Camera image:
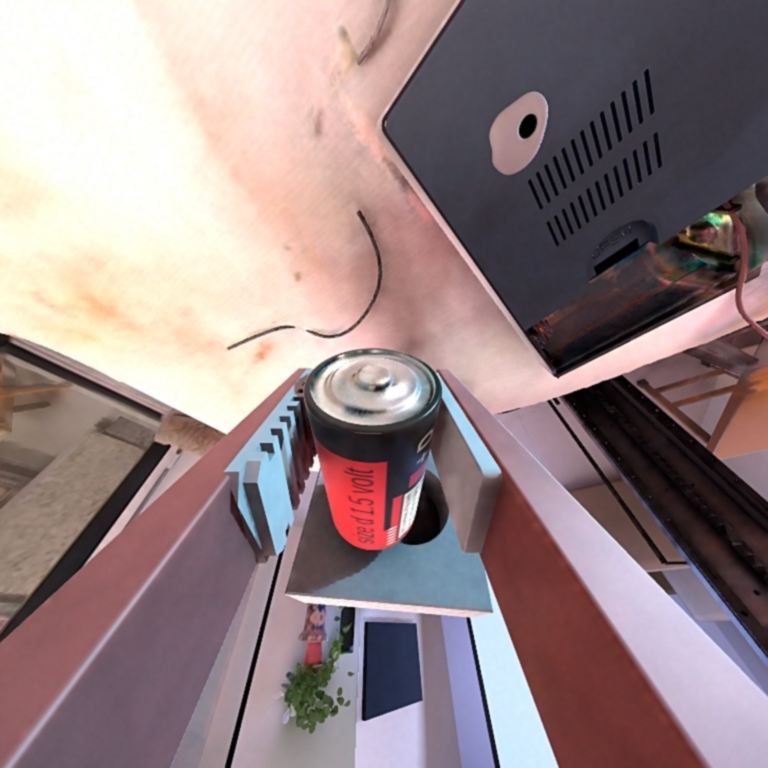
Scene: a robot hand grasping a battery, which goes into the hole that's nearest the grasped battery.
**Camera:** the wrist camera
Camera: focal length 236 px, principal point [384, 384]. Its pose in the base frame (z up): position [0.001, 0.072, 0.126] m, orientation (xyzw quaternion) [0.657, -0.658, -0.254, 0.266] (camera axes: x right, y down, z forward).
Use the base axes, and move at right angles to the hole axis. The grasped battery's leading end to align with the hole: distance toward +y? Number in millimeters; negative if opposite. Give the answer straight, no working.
-15

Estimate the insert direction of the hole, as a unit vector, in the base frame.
[-1.00, 0.00, 0.00]

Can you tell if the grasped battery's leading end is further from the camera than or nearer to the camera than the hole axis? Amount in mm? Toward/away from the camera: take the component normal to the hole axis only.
6 mm nearer

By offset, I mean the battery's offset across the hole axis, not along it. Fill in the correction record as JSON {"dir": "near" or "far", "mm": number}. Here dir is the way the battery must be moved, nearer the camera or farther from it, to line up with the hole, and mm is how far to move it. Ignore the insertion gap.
{"dir": "far", "mm": 6}

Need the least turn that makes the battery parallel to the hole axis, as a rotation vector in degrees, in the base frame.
[0, -6, 1]

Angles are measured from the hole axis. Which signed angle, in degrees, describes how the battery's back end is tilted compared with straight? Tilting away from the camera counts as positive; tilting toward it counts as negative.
+6°

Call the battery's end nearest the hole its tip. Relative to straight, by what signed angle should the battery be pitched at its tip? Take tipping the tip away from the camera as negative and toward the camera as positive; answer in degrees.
-6°

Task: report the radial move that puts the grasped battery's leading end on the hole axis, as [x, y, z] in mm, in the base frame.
[0.0, -14.8, -4.3]
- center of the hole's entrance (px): [410, 499]
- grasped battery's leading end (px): [374, 502]
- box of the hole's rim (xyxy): [371, 463, 449, 544]
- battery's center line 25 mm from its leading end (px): [374, 463]
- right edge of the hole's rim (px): [449, 504]
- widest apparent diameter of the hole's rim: 83 px
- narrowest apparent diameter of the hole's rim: 75 px
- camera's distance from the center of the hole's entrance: 11.1 cm
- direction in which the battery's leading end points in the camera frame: [-0.02, 0.80, 0.60]
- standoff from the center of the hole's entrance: 9 mm
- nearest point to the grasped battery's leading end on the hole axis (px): [412, 490]
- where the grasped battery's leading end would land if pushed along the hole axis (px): [374, 511]
